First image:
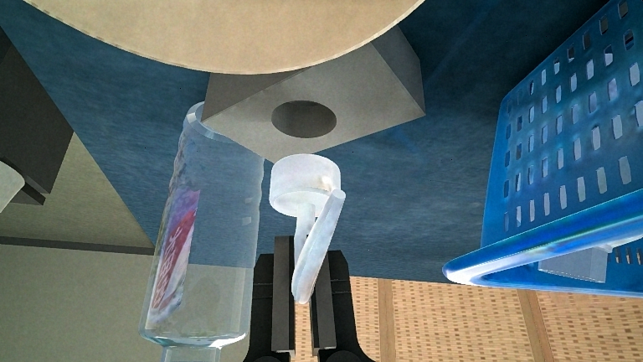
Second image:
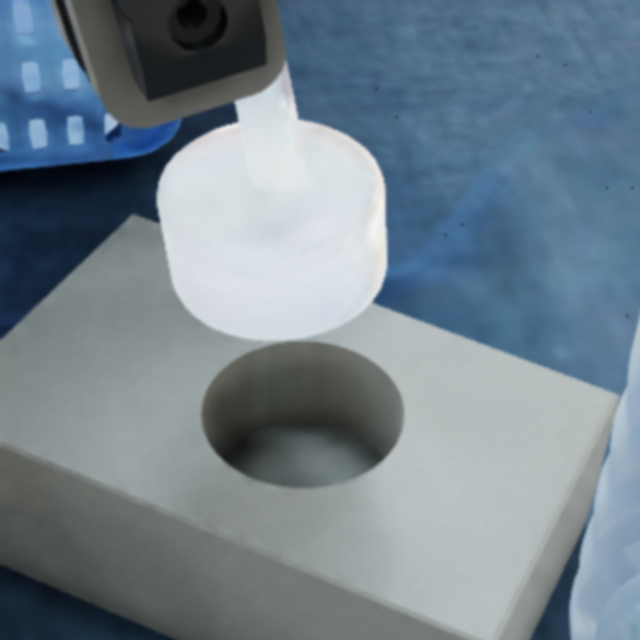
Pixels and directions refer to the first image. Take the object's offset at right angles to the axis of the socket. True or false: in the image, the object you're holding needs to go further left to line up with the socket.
True

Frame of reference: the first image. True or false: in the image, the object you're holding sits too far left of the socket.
False

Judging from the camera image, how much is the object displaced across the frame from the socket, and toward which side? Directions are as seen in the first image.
2.3 mm toward the right

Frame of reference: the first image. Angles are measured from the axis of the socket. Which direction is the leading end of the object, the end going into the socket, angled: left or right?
left

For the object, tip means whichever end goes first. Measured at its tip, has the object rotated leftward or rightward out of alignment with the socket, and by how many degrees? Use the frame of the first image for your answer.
Leftward, 2°

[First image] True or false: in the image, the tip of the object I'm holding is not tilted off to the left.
False

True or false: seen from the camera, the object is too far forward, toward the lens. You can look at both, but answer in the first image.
True

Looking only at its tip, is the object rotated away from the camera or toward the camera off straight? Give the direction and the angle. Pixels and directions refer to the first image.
Away from the camera, 4°
